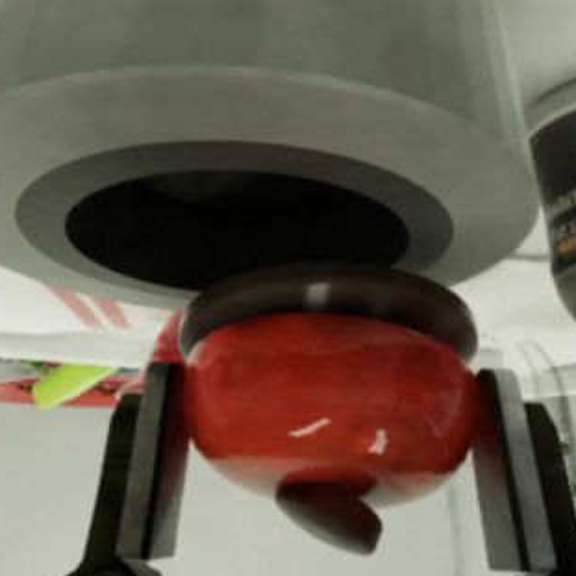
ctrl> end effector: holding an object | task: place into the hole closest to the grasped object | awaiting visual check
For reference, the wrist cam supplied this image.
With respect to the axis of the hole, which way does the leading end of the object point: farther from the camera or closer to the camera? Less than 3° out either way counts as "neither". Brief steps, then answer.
If it were straight, the object would be seen about 79° from end-on
It's seen about 65° from end-on
Its tail end leans 79 - 65 = 14° closer to the camera, so its leading end points farther from the camera
Final answer: farther
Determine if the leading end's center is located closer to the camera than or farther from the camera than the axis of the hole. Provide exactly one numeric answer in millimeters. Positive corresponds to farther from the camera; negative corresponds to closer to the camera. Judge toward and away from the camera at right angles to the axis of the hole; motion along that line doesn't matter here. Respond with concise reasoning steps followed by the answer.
Leading end at (326, 338), hole at (242, 249)
Gap along the axis ≈ 15.8 mm
Pushed straight in, it lands at (325, 277)
Its miss has a component of 27.0 px farther from the camera
Scale that way ≈ 1.34 px/mm
Offset = 27.0 / 1.34 = 20.1 mm
Final answer: 20.1
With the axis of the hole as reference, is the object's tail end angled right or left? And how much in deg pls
left, 1°
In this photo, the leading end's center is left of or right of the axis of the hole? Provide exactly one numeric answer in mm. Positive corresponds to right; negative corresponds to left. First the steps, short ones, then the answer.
Leading end at (326, 338), hole at (242, 249)
Gap along the axis ≈ 15.8 mm
Pushed straight in, it lands at (325, 277)
Its miss has a component of 82.9 px right
Scale that way ≈ 4.1 px/mm
Offset = 82.9 / 4.1 = 20.2 mm
Final answer: 20.2
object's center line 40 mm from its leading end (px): (328, 519)
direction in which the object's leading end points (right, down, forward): [0.02, -0.80, 0.60]
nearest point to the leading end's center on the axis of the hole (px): (239, 319)
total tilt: 13°
